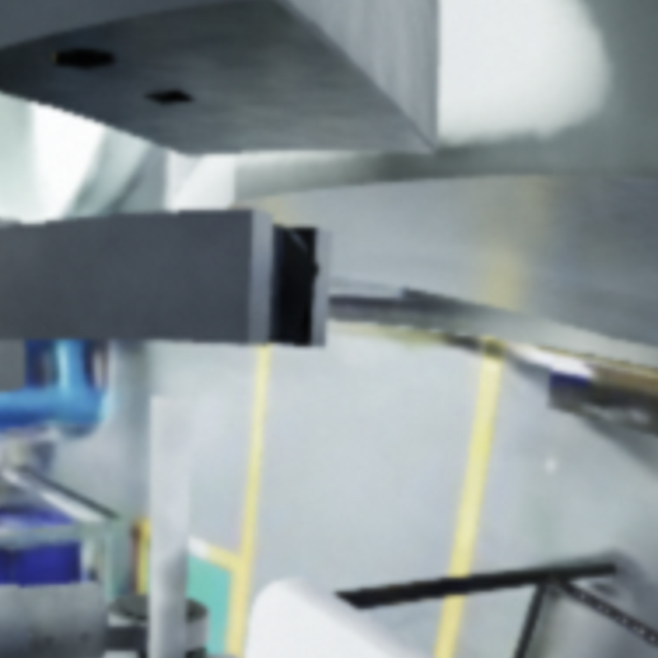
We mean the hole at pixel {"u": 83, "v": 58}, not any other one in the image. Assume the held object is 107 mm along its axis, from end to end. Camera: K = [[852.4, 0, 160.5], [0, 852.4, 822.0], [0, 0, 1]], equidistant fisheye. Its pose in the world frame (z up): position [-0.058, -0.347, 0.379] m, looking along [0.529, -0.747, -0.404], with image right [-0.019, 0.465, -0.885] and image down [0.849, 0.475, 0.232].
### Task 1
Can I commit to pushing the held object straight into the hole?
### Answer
Not yet. Swing the held object's back end 2.3° toward the viewer, pivoting on its leading end. Move the held object 8.8 mm to the left and 0.8 mm away from the viewer. Then guide it straight in.
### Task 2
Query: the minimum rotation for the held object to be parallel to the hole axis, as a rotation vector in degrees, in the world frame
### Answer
[0, -1, 2]
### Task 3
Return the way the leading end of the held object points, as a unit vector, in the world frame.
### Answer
[-1.00, 0.03, 0.02]
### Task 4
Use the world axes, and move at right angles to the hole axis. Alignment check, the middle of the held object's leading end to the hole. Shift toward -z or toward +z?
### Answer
+z
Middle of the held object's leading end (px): (171, 397)
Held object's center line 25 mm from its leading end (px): (167, 634)
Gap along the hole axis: 34.8 mm
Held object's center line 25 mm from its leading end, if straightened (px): (166, 638)
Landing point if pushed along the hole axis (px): (179, 57)
